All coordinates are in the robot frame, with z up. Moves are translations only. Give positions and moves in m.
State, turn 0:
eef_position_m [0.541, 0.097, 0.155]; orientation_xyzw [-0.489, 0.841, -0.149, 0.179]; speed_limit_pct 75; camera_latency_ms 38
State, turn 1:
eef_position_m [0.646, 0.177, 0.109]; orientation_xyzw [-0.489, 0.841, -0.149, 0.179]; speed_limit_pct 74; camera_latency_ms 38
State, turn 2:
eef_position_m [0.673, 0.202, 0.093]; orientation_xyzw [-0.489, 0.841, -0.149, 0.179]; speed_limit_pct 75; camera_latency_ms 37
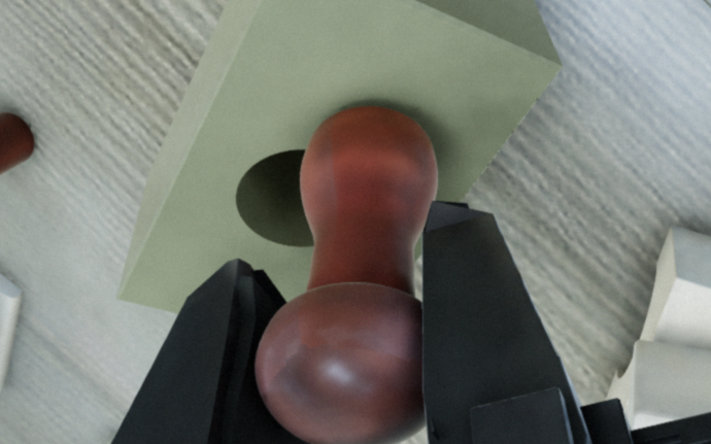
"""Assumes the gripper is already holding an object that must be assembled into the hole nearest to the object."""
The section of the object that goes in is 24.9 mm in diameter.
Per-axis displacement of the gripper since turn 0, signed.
[0.132, 0.105, -0.062]
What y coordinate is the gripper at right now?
0.202 m
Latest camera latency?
37 ms
